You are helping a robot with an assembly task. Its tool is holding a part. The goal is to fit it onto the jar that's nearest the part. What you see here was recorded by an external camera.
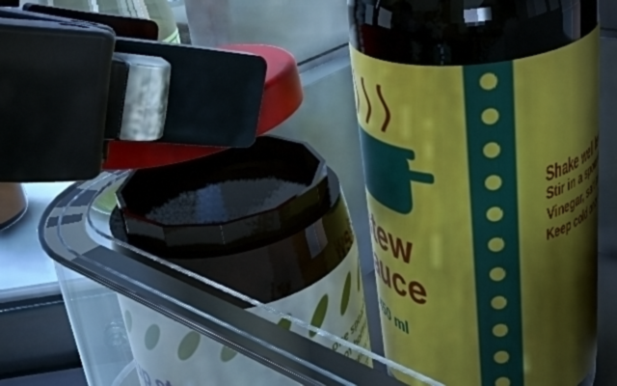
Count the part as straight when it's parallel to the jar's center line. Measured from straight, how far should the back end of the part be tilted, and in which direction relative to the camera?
4°, toward the camera
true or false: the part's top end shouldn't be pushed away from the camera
true
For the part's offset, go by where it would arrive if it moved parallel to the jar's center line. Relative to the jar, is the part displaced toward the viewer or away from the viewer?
Away from the viewer
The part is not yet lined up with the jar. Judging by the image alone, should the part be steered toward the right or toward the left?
Toward the right
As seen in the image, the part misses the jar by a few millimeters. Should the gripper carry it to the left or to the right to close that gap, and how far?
To the right, 6.3 mm
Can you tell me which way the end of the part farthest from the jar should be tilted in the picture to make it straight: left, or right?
Right
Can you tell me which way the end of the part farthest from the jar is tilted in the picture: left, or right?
Left
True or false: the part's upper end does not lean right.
true
